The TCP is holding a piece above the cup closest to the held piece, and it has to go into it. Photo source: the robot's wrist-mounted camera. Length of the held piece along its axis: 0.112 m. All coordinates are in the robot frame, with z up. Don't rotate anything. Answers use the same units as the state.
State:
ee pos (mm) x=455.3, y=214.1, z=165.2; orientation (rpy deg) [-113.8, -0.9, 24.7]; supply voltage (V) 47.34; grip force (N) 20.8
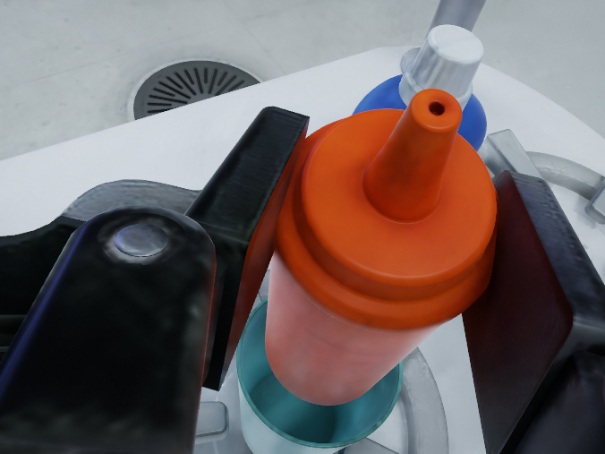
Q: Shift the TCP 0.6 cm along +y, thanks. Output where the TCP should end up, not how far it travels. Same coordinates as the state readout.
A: x=455.3, y=220.1, z=165.2
